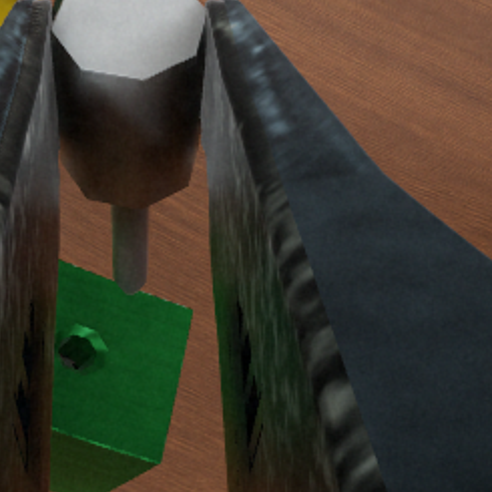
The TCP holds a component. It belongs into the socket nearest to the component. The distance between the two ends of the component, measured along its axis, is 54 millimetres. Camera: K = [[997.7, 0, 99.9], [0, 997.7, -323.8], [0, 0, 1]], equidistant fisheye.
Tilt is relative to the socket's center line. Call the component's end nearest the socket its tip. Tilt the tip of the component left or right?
Left

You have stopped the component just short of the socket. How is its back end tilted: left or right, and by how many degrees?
Left, 23°

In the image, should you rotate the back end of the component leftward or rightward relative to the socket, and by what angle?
Rightward, 23°

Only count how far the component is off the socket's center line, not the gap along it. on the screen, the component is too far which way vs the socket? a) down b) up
b

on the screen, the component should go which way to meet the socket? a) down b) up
a

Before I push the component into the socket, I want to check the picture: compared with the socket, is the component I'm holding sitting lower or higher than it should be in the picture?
higher

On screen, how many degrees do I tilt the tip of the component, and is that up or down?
3°, up

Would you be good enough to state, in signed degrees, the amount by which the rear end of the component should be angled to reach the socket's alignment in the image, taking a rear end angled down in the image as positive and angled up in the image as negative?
+3°

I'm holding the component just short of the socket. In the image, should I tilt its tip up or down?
Up
